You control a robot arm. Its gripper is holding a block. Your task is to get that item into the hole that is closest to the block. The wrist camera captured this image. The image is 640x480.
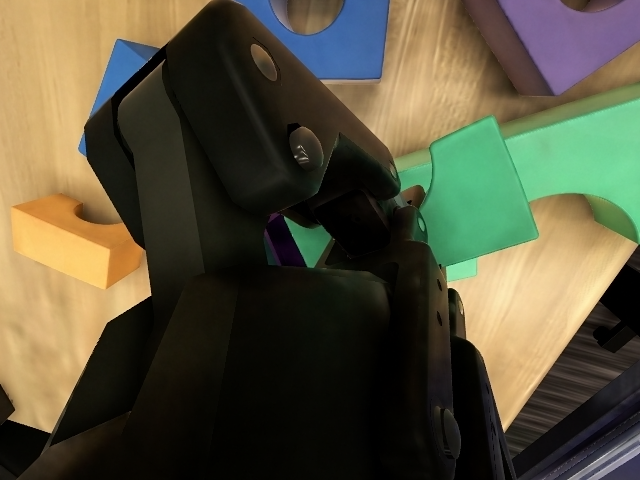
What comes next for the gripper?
Swing the block's tail end 10° toward the bottom of the picture, pivoting on its leading end. Turn it 8° counterclockwise, as seen from its tail end. Move the block 0.7 mm toward the top of the picture and 7.6 mm to the far side. Then push it straight in.
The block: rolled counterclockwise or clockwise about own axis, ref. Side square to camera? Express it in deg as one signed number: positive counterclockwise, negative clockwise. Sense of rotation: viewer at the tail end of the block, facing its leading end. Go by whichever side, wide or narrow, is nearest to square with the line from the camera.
8
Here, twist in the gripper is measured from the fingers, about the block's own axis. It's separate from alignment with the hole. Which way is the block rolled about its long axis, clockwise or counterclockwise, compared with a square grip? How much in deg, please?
clockwise, 10°
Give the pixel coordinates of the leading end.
[319, 245]
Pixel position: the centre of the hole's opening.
[301, 247]
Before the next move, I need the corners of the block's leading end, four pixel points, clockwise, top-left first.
[279, 215], [317, 198], [349, 267], [321, 302]
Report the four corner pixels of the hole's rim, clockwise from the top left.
[264, 226], [304, 196], [329, 262], [298, 305]
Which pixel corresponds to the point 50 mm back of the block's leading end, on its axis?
[431, 201]
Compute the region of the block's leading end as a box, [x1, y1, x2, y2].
[279, 198, 349, 302]
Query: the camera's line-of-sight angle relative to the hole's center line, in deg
58°
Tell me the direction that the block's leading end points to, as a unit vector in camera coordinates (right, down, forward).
[-0.83, 0.33, 0.45]
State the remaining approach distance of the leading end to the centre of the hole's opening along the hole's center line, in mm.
13.7 mm
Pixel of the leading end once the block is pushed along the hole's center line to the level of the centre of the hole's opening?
[293, 250]
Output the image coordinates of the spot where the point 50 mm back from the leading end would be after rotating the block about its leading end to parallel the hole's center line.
[437, 224]
